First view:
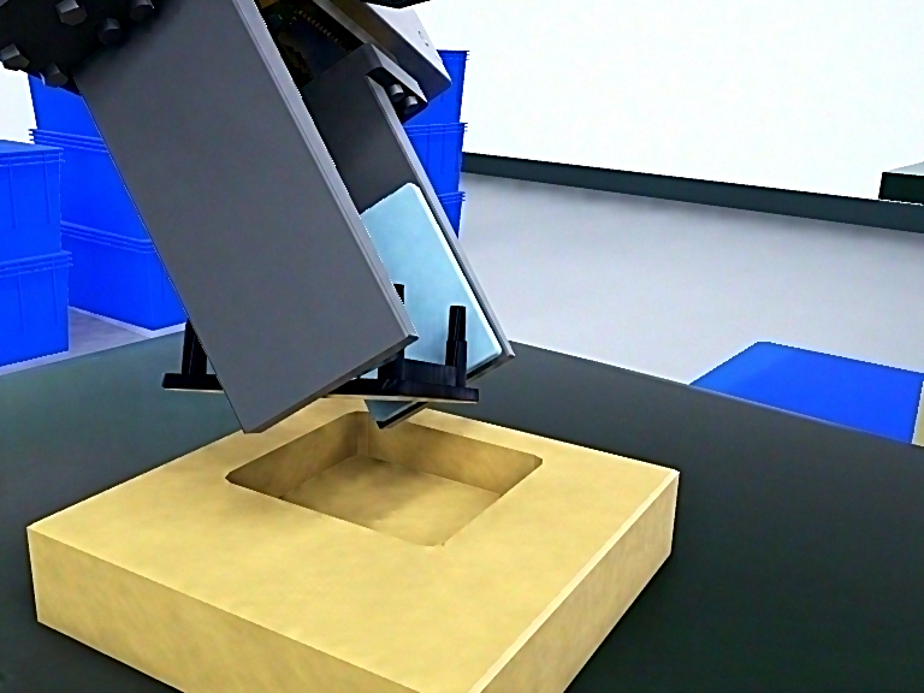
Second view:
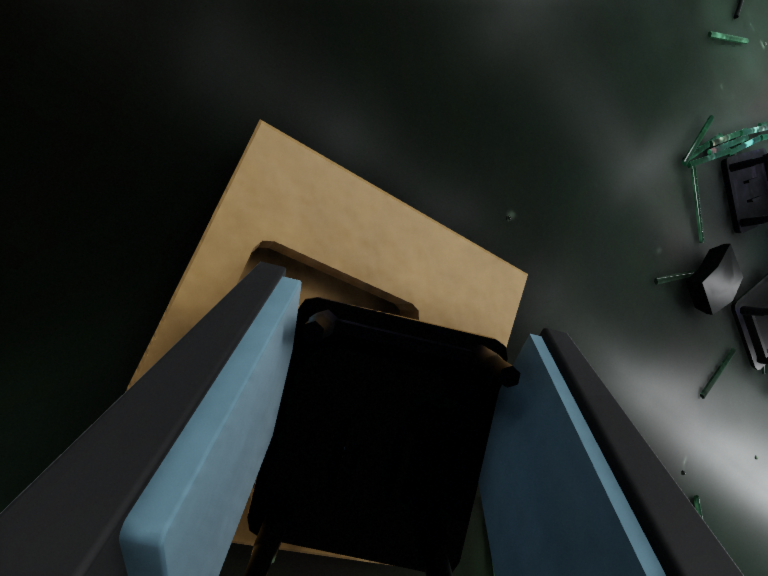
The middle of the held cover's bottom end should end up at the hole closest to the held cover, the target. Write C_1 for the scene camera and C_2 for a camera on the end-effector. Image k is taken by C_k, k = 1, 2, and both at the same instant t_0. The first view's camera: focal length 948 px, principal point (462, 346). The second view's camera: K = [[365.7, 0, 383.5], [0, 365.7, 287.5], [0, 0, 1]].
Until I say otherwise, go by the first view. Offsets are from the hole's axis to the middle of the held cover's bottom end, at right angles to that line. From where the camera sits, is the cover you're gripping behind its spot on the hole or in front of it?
In front
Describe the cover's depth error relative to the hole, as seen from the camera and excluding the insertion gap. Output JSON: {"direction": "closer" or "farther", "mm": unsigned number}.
{"direction": "closer", "mm": 7}
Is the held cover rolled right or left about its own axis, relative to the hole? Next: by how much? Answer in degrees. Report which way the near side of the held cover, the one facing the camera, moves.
right, 9°
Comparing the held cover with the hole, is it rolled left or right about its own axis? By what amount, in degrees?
right, 9°
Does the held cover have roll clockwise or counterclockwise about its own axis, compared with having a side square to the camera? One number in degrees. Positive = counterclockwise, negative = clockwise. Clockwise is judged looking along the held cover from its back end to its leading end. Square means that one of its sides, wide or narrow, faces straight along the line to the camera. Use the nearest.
-29
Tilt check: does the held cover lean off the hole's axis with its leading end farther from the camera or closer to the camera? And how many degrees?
closer, 21°
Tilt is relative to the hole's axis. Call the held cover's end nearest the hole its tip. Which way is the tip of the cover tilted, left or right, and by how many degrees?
Left, 3 degrees
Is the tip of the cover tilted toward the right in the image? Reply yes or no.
no
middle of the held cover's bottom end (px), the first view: (329, 396)
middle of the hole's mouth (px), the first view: (389, 468)
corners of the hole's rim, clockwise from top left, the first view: (216, 478), (356, 408), (550, 458), (434, 550)
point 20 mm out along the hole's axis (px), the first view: (390, 367)
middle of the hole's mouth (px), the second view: (309, 371)
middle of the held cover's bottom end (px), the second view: (378, 431)
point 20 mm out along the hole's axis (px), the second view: (335, 392)
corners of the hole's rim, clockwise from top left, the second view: (259, 233), (423, 308), (356, 499), (156, 457)
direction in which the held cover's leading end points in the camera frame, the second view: [-0.04, 0.00, 1.00]
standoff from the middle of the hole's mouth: 17 mm
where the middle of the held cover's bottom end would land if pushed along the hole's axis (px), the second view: (349, 407)
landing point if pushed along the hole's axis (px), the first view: (330, 484)
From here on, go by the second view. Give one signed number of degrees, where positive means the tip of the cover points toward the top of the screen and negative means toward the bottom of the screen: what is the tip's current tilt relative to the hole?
2
